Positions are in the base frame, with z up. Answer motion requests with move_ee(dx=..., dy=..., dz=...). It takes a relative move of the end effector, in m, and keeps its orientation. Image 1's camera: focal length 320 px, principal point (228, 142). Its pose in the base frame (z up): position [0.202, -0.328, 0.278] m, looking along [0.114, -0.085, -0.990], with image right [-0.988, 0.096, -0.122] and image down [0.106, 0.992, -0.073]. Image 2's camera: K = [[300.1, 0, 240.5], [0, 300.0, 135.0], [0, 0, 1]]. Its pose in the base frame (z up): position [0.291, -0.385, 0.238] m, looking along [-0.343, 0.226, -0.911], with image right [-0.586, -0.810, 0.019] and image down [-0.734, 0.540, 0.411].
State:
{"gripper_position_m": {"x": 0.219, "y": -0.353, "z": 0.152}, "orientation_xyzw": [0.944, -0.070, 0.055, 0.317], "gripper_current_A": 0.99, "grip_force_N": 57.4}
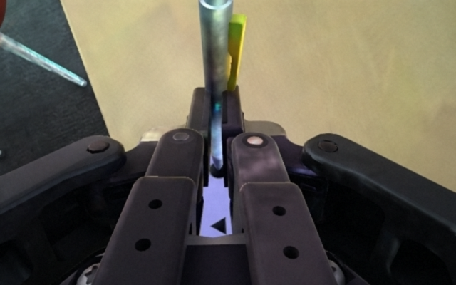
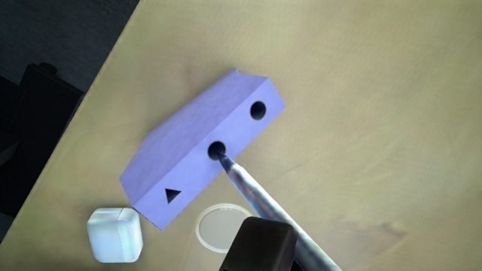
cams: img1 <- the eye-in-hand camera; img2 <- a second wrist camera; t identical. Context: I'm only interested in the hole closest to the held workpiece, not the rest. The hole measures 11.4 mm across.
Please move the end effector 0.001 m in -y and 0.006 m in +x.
move_ee(dx=0.006, dy=-0.001, dz=0.000)
